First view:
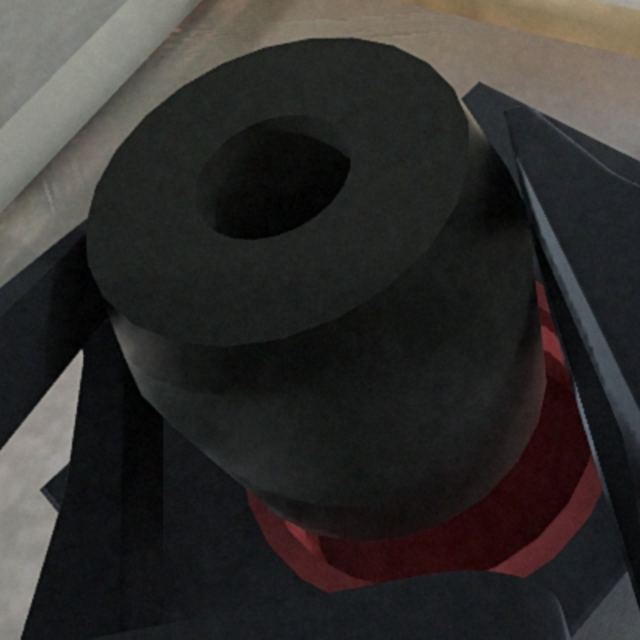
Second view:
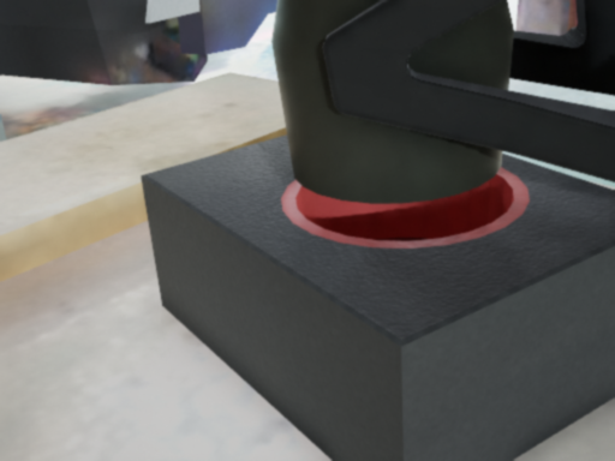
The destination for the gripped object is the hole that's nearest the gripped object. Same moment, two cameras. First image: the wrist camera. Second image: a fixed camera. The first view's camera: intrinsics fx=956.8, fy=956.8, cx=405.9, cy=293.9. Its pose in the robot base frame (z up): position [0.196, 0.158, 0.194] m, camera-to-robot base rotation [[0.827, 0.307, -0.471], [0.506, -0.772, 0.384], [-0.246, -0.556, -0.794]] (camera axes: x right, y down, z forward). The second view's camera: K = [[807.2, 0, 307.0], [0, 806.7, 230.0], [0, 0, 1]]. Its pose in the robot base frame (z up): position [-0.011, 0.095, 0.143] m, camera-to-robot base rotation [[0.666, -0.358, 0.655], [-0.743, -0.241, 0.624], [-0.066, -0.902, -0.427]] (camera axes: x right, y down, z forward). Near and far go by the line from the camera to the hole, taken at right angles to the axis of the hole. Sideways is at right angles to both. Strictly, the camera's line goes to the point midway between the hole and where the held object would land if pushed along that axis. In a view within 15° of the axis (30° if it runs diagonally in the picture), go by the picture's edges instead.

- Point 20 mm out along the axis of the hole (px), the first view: (389, 350)
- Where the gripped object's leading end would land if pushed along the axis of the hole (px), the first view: (398, 412)
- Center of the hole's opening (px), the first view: (423, 417)
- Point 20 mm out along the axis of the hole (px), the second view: (401, 113)
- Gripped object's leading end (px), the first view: (382, 383)
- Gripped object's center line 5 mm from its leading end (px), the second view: (394, 142)
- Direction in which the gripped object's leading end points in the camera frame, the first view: [0.24, 0.57, 0.79]
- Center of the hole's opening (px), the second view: (403, 193)
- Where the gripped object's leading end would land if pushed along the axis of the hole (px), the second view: (396, 199)
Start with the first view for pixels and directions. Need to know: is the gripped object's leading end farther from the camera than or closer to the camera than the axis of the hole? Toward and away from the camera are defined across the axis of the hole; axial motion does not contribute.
Farther
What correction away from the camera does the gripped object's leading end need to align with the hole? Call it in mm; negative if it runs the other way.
-2.8
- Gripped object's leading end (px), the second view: (395, 162)
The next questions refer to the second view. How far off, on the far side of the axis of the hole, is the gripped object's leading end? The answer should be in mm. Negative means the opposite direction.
-3.8
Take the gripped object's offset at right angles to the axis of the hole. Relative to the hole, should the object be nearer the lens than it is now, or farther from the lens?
Farther
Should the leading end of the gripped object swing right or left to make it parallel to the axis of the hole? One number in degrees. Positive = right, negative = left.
-1
